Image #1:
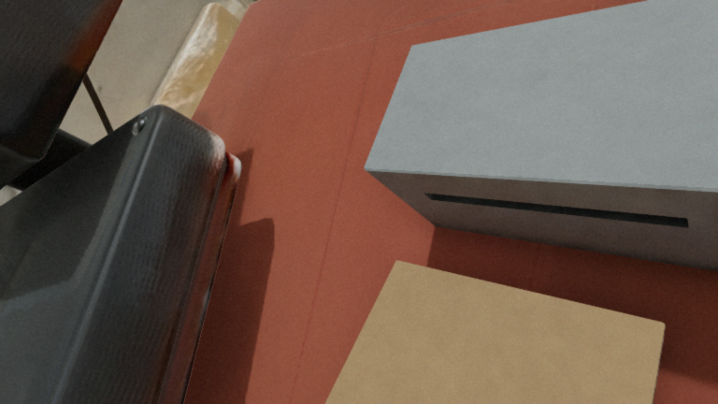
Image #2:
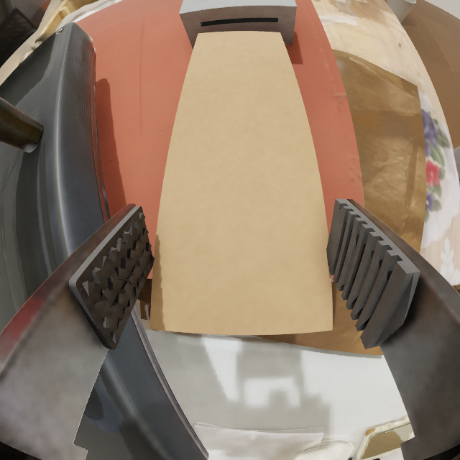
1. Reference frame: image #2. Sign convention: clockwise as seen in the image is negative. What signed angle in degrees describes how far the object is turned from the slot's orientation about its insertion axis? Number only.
-4.2

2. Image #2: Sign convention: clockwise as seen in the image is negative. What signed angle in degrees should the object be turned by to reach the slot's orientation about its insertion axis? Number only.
4.2

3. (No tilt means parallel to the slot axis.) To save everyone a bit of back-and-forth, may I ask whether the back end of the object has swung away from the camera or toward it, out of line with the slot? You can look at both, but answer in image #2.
Toward

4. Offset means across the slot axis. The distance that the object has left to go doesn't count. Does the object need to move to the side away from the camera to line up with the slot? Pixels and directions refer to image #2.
Yes

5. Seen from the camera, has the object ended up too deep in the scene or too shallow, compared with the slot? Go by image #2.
Too shallow
